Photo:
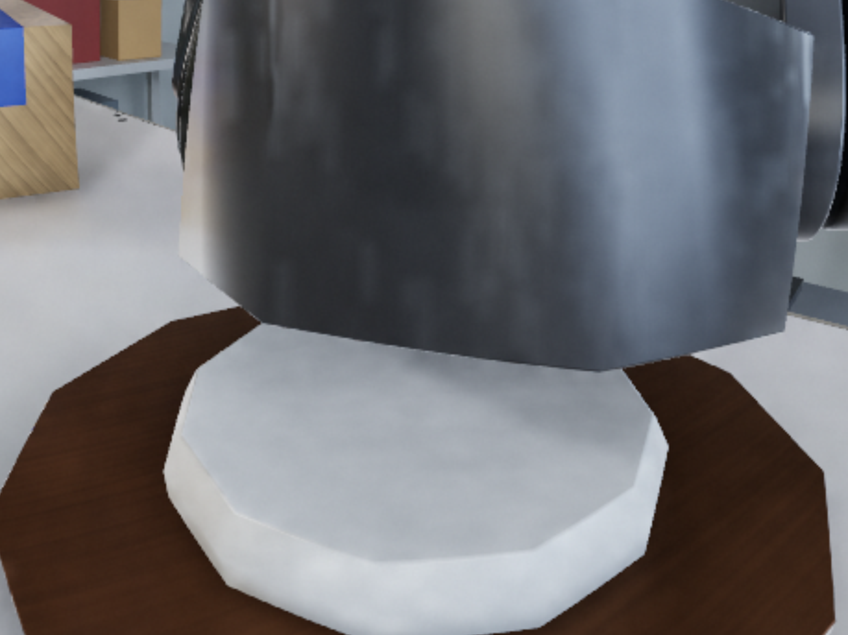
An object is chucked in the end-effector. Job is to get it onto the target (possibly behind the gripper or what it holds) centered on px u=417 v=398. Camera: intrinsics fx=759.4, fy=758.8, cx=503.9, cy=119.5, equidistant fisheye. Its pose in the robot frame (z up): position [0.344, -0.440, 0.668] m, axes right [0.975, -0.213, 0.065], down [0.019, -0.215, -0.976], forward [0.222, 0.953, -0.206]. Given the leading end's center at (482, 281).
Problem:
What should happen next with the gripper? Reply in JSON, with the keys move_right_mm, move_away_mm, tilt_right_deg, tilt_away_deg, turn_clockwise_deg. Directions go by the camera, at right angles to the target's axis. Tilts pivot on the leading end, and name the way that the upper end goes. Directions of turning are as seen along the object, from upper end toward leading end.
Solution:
{"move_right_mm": -6.2, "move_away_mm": -12.3, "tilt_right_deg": -3, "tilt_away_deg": -13, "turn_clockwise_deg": 0}
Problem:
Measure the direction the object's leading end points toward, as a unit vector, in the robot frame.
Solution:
[-0.08, -0.22, -0.97]
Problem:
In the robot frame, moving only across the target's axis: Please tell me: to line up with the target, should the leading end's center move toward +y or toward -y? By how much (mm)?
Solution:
-y, 11 mm
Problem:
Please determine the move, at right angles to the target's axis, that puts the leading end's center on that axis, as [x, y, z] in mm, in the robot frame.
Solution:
[-8.2, -11.1, 0.0]
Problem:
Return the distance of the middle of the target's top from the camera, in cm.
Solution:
7.6 cm
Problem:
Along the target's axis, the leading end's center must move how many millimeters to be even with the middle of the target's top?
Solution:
8 mm
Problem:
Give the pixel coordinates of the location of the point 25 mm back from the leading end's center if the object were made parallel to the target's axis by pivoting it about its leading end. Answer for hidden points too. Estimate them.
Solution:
(497, 51)
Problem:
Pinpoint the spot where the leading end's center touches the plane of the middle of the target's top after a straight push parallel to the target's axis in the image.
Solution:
(478, 342)
